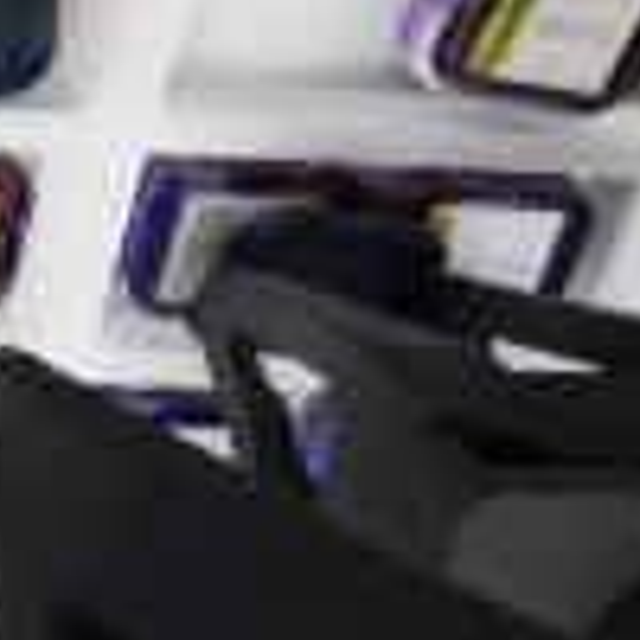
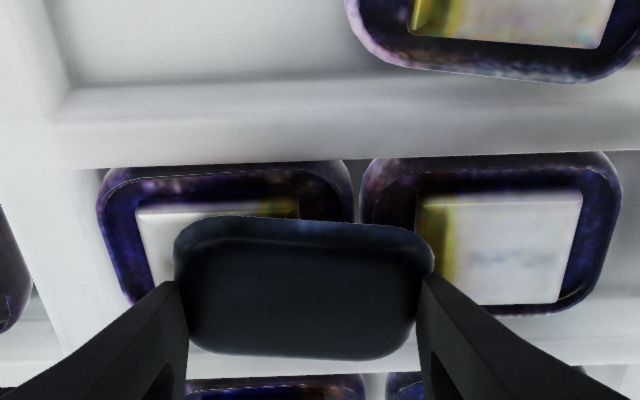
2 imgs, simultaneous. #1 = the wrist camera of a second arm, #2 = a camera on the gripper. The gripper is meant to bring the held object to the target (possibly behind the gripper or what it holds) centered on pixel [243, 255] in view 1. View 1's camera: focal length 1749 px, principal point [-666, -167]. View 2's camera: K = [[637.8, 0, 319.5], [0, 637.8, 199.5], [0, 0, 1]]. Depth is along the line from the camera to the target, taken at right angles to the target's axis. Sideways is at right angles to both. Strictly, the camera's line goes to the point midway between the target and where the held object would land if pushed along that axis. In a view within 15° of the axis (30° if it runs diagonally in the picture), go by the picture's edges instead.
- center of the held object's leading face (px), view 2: [300, 292]
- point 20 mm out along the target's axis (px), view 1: [298, 319]
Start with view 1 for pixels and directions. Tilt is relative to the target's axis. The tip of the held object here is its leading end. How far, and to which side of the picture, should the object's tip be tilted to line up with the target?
5° to the left
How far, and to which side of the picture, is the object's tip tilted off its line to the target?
5° to the right
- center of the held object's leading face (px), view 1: [314, 284]
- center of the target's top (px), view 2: [224, 266]
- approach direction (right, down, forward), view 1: [-0.04, -0.38, 0.92]
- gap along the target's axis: 3.6 mm
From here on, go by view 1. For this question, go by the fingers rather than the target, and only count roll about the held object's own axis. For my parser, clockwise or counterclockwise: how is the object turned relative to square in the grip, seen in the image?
clockwise
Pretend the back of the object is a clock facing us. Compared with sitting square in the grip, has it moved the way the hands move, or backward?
It has moved the way the hands move, 7°.
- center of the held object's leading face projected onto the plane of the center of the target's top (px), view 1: [304, 274]
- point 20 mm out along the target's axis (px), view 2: [210, 349]
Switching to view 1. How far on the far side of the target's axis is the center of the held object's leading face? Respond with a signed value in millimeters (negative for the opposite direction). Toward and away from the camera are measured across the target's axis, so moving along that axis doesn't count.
+13.0
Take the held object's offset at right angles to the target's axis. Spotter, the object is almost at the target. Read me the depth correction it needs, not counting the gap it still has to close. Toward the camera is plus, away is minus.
+13.0 mm
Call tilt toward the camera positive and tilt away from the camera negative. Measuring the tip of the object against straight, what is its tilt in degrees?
+5°
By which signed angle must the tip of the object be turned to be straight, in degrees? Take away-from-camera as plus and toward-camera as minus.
+5°
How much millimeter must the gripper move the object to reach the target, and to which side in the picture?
6.6 mm to the left
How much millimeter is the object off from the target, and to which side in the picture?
6.6 mm to the right
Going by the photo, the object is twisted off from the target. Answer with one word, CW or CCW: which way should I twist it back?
CCW
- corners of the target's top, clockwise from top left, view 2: [131, 213], [297, 205], [307, 313], [161, 319]
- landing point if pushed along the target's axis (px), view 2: [300, 279]
